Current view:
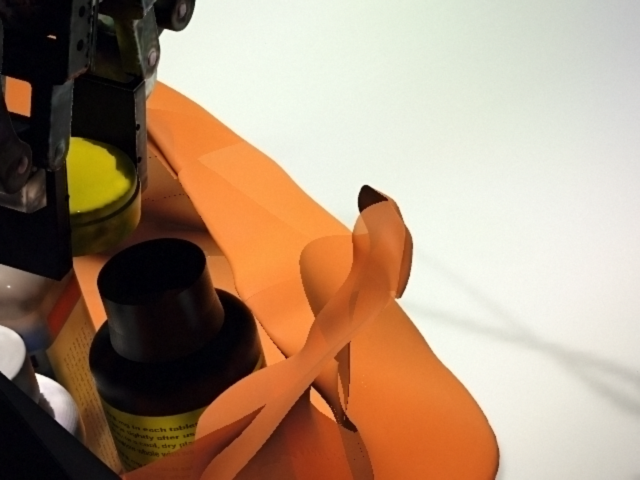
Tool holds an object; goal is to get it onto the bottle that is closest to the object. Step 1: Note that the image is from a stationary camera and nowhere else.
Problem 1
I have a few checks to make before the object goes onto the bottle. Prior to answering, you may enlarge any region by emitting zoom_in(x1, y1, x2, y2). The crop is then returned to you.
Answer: zoom_in(0, 100, 320, 420)
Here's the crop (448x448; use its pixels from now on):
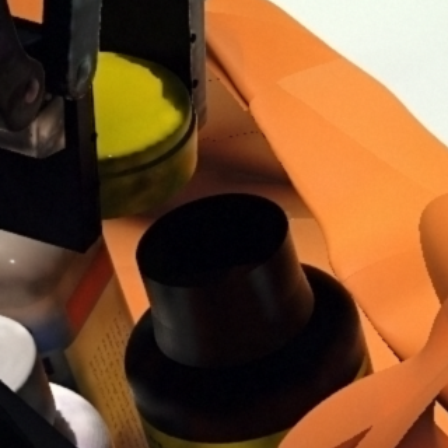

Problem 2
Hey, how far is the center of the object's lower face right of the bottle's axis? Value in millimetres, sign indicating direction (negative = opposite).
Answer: -17.4

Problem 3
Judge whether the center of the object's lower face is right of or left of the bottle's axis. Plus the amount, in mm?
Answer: left, 17.4 mm

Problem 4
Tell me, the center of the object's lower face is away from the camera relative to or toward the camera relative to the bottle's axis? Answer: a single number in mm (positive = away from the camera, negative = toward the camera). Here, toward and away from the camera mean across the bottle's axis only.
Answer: 12.3

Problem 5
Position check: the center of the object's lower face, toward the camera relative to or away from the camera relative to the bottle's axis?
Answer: away

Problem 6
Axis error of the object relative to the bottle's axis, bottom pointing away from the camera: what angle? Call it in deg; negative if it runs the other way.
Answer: 3.4

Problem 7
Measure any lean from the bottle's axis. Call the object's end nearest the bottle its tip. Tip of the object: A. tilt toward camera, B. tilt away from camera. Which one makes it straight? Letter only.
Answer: A

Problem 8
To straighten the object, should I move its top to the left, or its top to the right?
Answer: Top to the left

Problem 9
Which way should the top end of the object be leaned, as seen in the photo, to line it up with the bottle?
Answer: Left
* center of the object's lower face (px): (97, 162)
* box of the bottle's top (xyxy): [135, 193, 288, 287]
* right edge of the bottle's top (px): (287, 216)
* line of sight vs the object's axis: 55.3°
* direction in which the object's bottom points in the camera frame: [0.00, 0.81, 0.58]
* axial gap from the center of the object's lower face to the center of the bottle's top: 17.6 mm
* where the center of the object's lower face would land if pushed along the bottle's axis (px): (119, 232)
